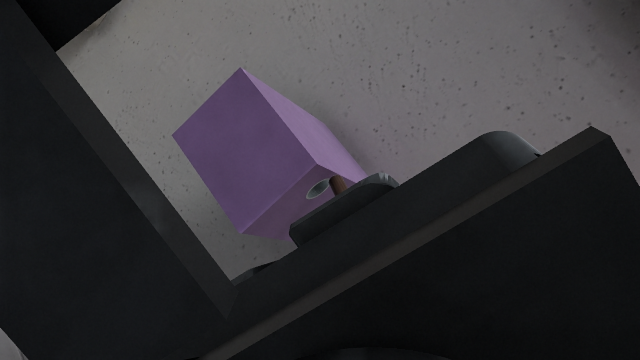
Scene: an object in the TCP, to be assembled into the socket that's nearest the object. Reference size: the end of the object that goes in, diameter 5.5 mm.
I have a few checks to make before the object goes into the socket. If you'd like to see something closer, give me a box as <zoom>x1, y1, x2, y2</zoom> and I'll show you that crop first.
<zoom>270, 120, 370, 220</zoom>
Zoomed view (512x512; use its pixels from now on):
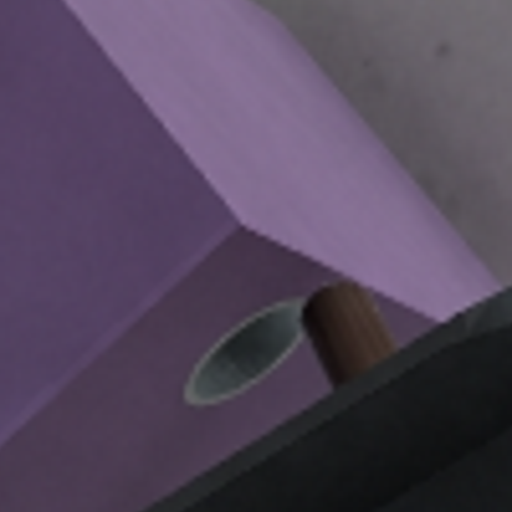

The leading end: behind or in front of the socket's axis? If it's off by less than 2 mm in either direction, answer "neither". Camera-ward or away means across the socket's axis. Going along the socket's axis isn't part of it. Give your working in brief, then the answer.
Leading end at (329, 298), socket at (249, 352)
Gap along the axis ≈ 2.1 mm
Pushed straight in, it lands at (310, 274)
Its miss has a component of 23.8 px toward the viewer
Scale that way ≈ 5.6 px/mm
Offset = 23.8 / 5.6 = 4.2 mm
Answer: in front

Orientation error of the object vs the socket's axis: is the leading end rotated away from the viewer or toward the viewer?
away

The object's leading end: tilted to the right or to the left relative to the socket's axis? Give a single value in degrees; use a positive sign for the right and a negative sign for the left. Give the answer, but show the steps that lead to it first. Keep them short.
Leading end at (329, 298)
10 mm back along its center line: (393, 423)
If it were straight, that would be at (422, 415)
The difference has a component of 28.6 px to the left
At about 16.09 px/mm, that's 28.6 / 16.09 = 1.8 mm
Its tail end leans asin(1.8 / 10) = 10° that way, so its leading end points to the right
Answer: 10

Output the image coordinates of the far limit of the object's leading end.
(339, 313)

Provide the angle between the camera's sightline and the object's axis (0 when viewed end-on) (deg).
61

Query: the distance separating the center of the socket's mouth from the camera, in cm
19.8 cm

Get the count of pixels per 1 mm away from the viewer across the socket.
5.5

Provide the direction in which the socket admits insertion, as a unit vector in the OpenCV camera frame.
[-0.58, -0.73, 0.37]

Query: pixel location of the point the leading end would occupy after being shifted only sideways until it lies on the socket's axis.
(267, 376)
